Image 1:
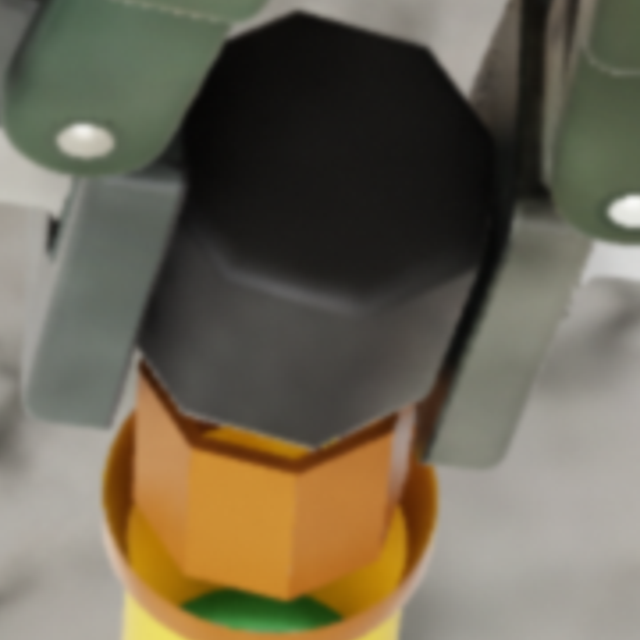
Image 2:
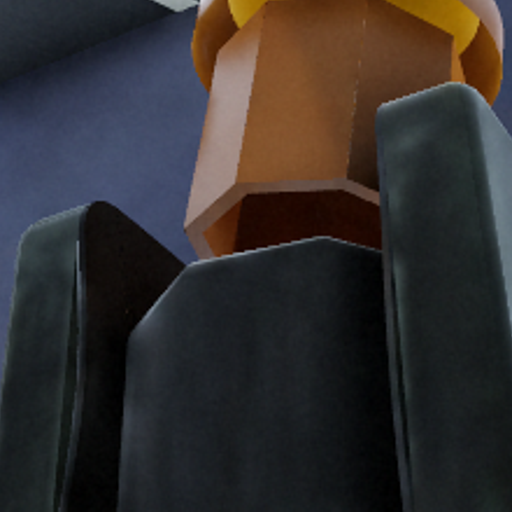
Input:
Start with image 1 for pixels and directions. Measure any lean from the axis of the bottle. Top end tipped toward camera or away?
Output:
toward
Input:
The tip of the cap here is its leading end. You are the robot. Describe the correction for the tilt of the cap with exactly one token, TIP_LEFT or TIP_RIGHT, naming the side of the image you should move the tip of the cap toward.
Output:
TIP_RIGHT
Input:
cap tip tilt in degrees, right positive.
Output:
-8
